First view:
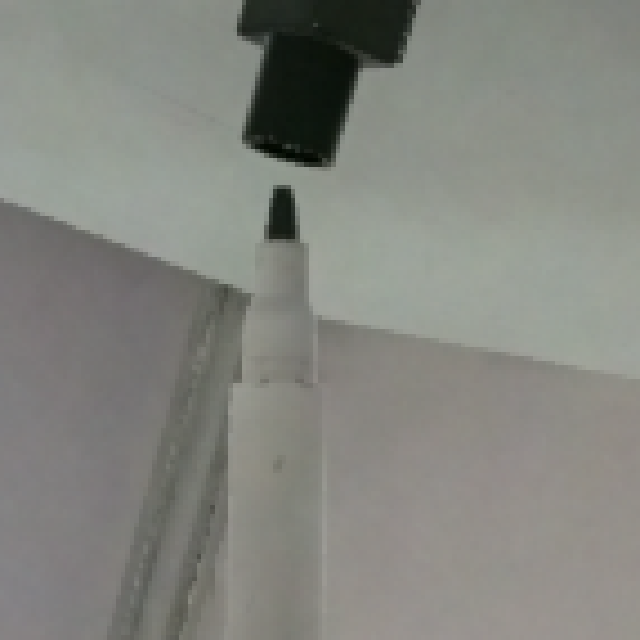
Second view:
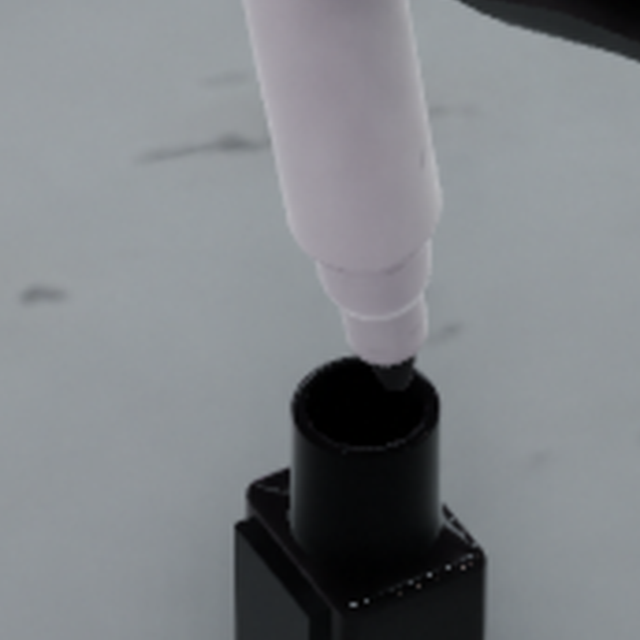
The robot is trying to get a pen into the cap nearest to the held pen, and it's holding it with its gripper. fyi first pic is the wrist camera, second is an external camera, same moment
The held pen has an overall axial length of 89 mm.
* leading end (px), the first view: (282, 186)
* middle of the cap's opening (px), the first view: (286, 153)
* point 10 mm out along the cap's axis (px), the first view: (259, 257)
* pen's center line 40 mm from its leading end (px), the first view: (275, 617)
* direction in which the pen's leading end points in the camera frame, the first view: [0.02, -1.00, -0.06]
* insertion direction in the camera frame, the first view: [0.26, -0.96, -0.04]
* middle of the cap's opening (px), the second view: (365, 405)
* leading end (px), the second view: (396, 380)
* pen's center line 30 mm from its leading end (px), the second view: (342, 91)
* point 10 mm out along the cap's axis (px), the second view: (365, 285)
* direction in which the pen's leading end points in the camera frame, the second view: [0.14, 0.50, 0.86]
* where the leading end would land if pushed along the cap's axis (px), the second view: (396, 420)
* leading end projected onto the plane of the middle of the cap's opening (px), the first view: (292, 150)
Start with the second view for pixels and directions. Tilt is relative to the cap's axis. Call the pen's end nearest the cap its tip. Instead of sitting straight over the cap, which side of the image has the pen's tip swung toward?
Right
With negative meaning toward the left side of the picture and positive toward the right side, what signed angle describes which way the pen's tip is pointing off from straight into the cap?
+6°
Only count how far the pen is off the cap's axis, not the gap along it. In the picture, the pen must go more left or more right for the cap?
More left
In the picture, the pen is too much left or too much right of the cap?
Too much right
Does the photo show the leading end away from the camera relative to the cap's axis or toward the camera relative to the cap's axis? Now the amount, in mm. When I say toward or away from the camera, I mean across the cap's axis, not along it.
toward, 1.4 mm
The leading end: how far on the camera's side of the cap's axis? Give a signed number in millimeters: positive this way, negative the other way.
+1.4
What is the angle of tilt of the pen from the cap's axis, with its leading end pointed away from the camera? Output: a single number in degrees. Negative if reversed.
+13
